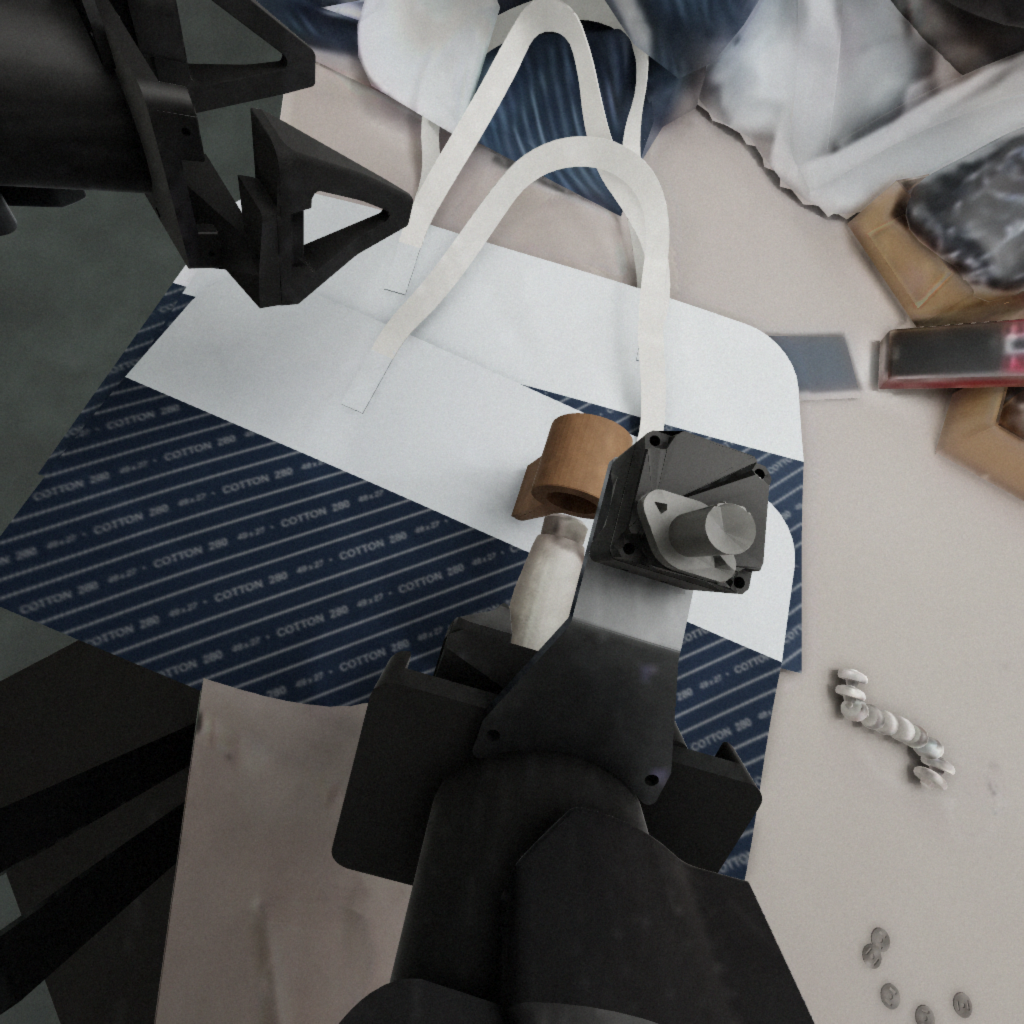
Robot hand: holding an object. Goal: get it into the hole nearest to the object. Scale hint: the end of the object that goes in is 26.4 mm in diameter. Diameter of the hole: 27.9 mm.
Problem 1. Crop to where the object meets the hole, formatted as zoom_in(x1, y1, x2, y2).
zoom_in(450, 410, 730, 690)
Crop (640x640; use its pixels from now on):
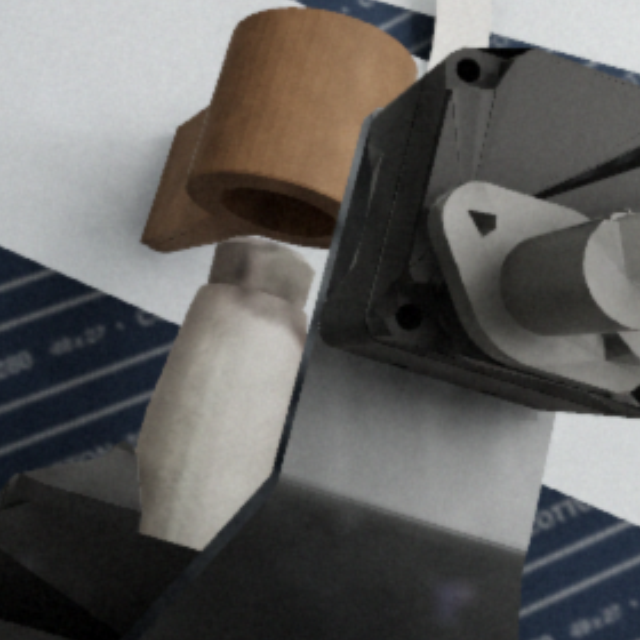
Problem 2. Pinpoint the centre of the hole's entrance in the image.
[278, 213]
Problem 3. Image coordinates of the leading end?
[267, 252]
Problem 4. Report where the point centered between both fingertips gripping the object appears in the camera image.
[186, 488]
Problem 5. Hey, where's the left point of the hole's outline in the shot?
[218, 197]
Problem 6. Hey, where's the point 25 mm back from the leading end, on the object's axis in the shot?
[237, 360]
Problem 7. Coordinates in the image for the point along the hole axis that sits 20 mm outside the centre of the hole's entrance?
[254, 296]
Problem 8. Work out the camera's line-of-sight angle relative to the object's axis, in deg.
73
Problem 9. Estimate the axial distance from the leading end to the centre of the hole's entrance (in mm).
10.2
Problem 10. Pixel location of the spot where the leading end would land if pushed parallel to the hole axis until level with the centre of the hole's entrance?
[279, 210]
